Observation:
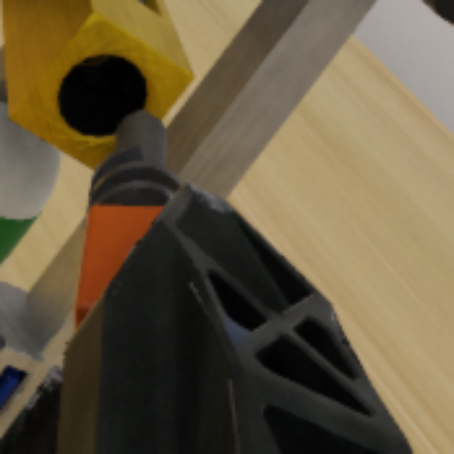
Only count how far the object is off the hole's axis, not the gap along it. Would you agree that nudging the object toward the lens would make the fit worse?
No
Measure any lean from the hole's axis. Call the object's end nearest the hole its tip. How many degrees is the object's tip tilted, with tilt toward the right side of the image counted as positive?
11°
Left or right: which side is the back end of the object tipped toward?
Left
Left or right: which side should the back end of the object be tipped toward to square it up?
Right
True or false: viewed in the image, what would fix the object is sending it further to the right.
False
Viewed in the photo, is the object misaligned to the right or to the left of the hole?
Right
